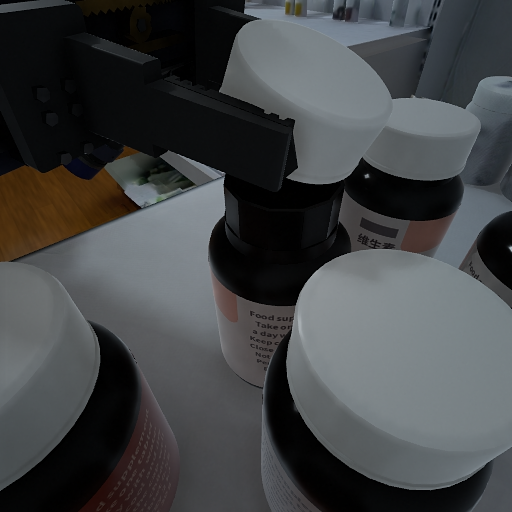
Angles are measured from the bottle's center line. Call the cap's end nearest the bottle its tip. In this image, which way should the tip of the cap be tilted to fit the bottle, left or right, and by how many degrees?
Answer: Right, 20 degrees
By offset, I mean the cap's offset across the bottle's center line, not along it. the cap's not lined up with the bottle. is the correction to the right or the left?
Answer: to the left
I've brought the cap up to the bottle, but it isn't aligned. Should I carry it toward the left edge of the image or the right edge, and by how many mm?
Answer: The left edge, 1.5 mm
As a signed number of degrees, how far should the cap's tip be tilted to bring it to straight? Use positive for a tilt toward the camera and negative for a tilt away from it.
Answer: +11°
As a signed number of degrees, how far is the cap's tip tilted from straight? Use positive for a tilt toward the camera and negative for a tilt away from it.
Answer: -11°
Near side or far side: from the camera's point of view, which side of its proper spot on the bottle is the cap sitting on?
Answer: Far side
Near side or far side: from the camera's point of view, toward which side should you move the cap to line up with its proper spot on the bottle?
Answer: Near side
